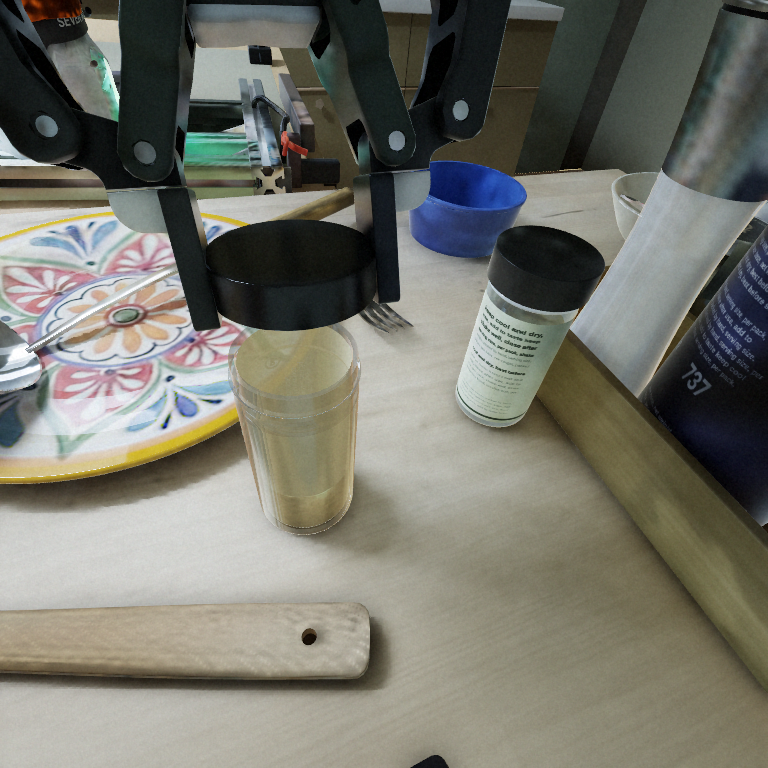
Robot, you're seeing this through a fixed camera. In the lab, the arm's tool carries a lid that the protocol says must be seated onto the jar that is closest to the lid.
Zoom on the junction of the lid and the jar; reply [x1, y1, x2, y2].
[130, 160, 410, 440]
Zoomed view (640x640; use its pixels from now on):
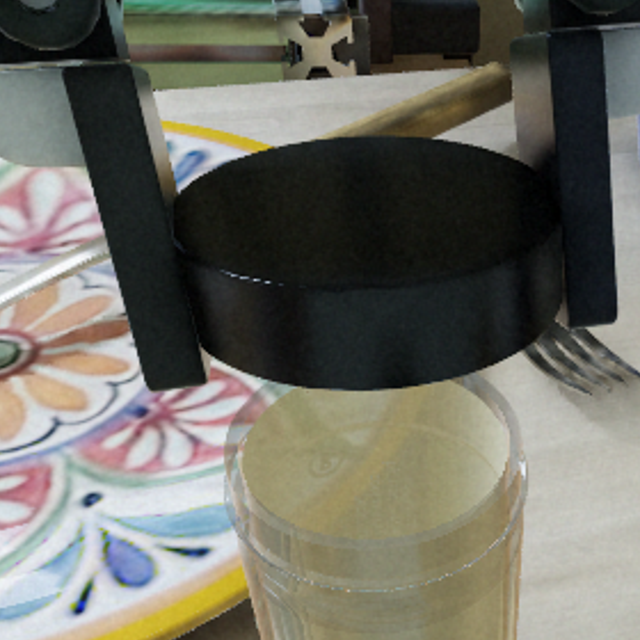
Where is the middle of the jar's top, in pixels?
[376, 439]
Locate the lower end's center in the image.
[378, 292]
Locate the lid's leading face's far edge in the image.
[371, 218]
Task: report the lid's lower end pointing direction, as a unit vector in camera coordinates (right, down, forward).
[-0.03, 0.77, 0.63]
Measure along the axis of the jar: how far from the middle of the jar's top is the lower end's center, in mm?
26.4 mm
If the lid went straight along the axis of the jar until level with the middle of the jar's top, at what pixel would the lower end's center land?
[388, 435]
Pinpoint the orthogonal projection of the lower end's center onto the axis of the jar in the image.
[363, 296]
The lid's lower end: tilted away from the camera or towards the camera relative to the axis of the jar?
towards
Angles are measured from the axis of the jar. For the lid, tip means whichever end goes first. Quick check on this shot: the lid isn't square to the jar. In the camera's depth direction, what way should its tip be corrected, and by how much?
Away from the camera, 8°
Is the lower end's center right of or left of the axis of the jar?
right
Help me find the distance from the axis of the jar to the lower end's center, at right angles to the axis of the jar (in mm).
2.1 mm
